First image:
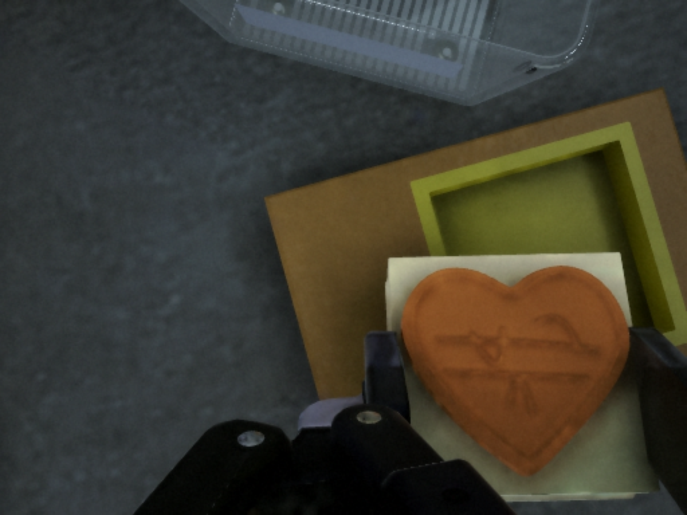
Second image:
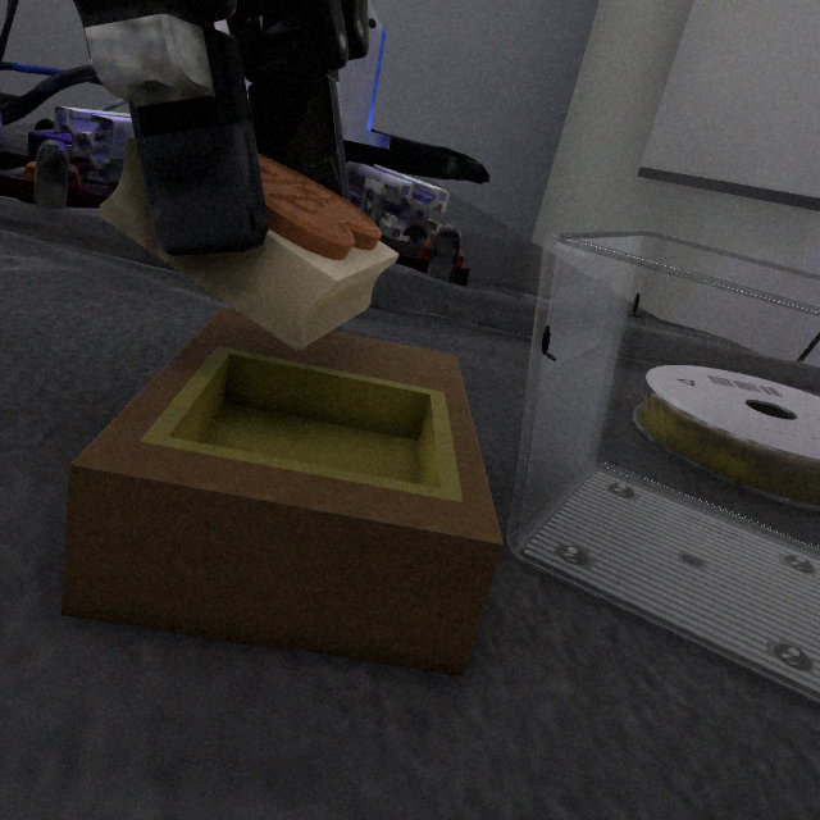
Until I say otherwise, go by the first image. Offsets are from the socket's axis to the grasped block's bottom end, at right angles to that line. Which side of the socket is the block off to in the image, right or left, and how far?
Left, 18.0 mm

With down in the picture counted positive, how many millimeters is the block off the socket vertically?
29.7 mm

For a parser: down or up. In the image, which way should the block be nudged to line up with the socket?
up

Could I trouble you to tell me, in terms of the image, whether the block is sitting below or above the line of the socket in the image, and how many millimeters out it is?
Below, 29.7 mm

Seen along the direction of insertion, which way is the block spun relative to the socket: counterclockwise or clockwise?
It's spun clockwise.

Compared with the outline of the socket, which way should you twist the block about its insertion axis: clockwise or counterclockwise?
Twist it counterclockwise.

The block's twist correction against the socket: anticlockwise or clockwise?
The twist correction is anticlockwise.

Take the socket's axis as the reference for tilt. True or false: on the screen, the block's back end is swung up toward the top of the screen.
True
